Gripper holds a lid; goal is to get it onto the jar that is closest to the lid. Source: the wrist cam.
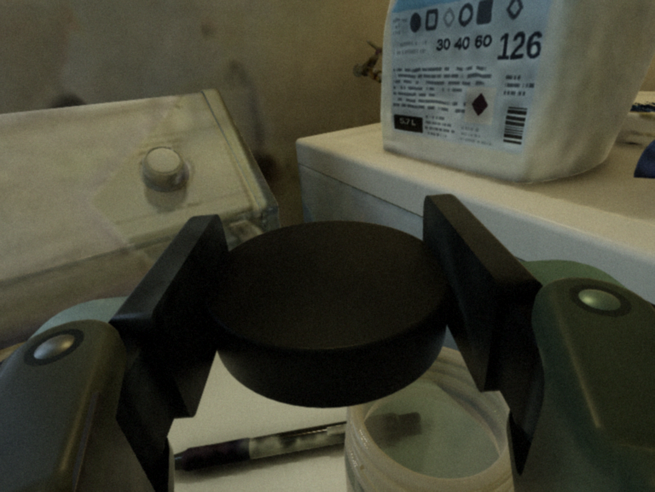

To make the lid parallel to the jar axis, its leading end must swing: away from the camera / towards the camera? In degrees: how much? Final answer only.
0 degrees

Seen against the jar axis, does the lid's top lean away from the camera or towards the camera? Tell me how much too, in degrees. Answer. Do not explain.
0 degrees
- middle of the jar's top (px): [431, 401]
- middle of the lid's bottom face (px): [328, 314]
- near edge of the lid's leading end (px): [309, 412]
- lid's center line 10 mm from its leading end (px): [326, 278]
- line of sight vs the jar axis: 39 degrees
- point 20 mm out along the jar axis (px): [437, 343]
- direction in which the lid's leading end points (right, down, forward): [0.06, 0.88, 0.47]
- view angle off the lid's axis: 51 degrees
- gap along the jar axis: 27.4 mm
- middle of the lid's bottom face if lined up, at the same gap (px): [439, 318]
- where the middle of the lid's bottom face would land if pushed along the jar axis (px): [336, 395]
